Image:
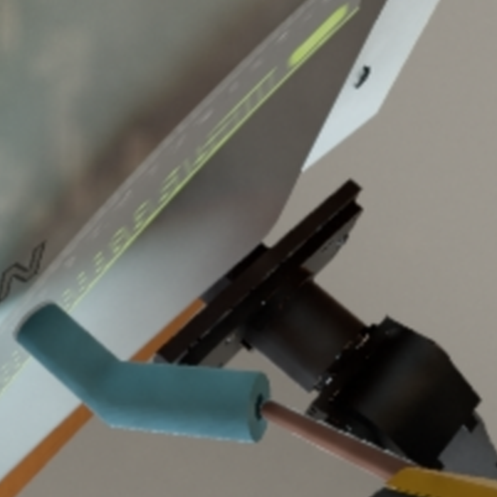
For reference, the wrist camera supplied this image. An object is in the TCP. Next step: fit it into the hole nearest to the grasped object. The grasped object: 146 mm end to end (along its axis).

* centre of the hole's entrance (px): [259, 407]
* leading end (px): [262, 406]
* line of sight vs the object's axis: 57°
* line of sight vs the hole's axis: 72°
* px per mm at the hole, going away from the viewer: 1.4
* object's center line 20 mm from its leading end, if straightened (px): [347, 414]
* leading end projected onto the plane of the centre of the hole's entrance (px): [257, 405]
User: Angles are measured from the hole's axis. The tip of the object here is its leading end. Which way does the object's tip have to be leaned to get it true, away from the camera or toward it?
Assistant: Toward
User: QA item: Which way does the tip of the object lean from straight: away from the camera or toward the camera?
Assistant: The tip leans 17° away from the camera.
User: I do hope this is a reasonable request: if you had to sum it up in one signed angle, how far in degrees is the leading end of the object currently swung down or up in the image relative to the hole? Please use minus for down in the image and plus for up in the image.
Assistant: +18°
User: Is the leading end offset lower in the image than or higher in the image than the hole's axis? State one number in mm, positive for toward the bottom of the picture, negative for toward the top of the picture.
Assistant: -0.3
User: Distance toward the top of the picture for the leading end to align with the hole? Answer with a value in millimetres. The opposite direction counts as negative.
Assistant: -0.3
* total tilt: 24°
